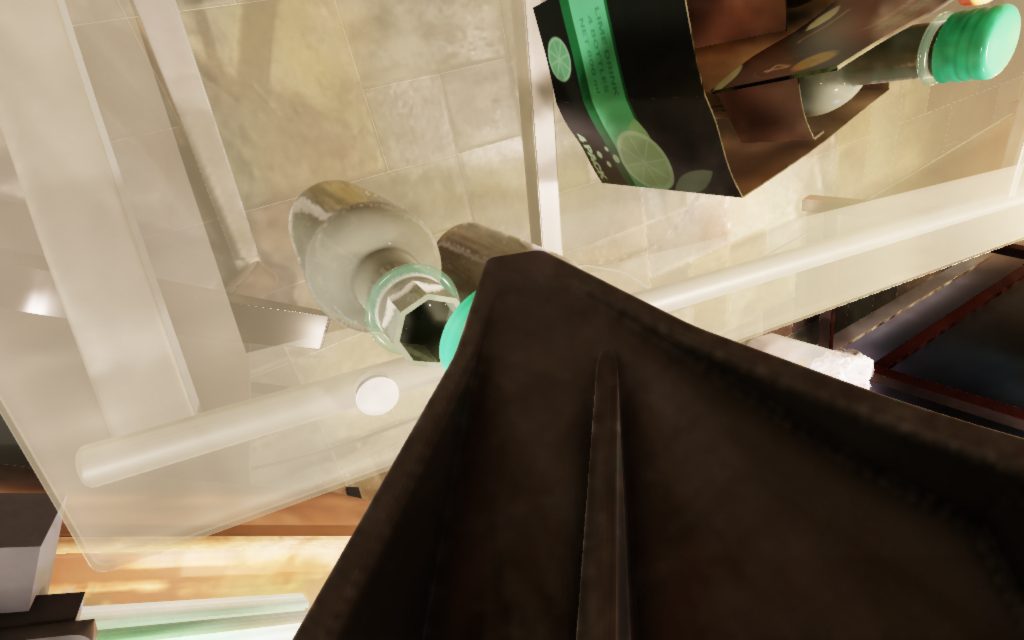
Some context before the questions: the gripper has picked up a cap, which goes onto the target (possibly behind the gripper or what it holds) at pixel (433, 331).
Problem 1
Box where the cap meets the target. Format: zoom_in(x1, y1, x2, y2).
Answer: zoom_in(340, 180, 620, 460)
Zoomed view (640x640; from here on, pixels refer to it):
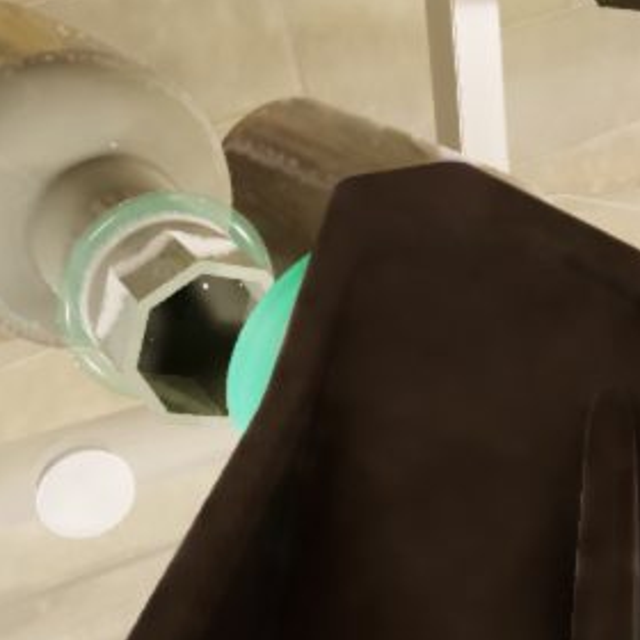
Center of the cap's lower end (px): (345, 349)
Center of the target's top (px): (214, 346)
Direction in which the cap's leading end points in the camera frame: [-0.58, -0.48, 0.66]
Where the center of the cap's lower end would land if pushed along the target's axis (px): (268, 284)
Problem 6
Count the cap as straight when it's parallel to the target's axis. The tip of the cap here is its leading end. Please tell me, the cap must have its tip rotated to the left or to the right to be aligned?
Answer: To the right.
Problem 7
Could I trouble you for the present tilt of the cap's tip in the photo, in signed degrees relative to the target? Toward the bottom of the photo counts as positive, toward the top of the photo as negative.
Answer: -12°
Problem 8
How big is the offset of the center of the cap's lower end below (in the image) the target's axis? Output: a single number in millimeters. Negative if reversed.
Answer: -6.2
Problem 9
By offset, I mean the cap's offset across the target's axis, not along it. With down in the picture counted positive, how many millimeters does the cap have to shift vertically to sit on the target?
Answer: 6.2 mm
